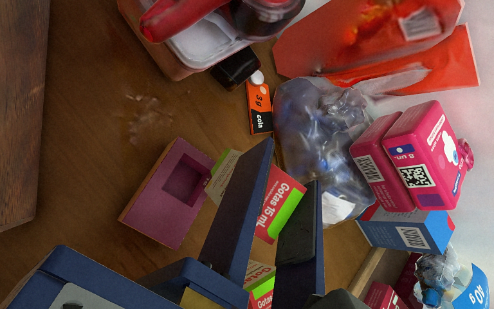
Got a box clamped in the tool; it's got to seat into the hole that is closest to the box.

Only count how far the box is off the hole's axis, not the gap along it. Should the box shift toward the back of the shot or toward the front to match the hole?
Toward the front
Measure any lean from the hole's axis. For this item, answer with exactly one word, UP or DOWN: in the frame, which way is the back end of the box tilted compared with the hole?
DOWN
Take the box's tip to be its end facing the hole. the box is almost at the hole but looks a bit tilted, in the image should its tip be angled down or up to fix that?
its tip should be angled down.
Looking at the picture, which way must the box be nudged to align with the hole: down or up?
Up
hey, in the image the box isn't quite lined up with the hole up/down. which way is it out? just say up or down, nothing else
down
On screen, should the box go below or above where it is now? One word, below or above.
above
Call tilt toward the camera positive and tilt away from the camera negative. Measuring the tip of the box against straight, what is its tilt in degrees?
-14.0°
